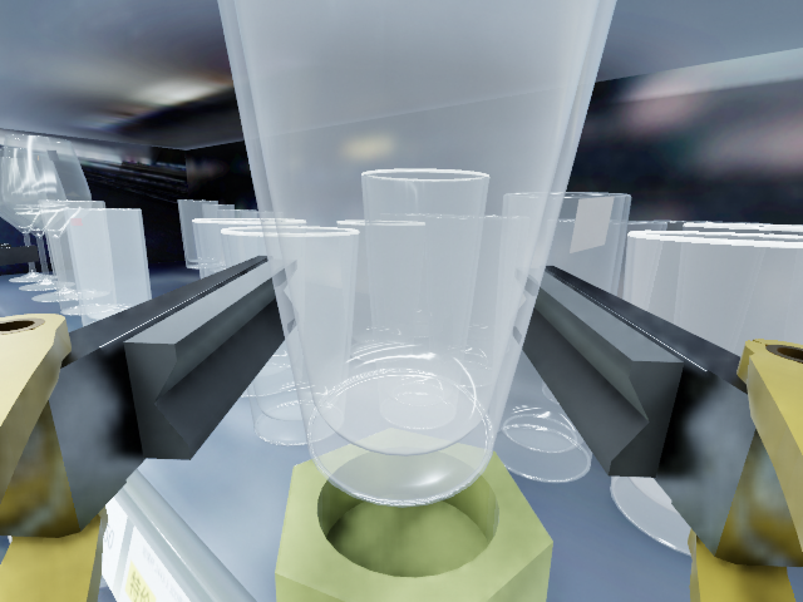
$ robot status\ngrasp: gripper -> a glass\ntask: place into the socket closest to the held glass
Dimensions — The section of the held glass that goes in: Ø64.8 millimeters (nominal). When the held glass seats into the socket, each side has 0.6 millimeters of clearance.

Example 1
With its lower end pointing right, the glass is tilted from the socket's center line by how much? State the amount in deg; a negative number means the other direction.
-1

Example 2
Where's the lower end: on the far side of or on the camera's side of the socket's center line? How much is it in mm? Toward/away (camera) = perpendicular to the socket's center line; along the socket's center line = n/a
6.1 mm to the camera's side

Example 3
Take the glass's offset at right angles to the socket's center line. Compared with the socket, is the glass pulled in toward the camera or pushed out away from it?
Pulled in

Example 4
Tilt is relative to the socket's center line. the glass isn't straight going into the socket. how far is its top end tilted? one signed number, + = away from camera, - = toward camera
-14°

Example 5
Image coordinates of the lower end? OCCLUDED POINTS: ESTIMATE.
[400, 427]

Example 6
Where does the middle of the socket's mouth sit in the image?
[407, 498]

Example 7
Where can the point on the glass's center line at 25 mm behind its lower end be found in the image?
[402, 367]

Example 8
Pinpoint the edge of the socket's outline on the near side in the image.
[407, 577]

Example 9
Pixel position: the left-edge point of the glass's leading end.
[309, 424]

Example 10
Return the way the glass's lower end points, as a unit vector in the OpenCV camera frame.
[-0.03, 0.89, 0.45]

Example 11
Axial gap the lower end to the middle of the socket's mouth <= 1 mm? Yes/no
No

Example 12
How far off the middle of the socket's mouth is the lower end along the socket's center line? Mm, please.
32.4 mm
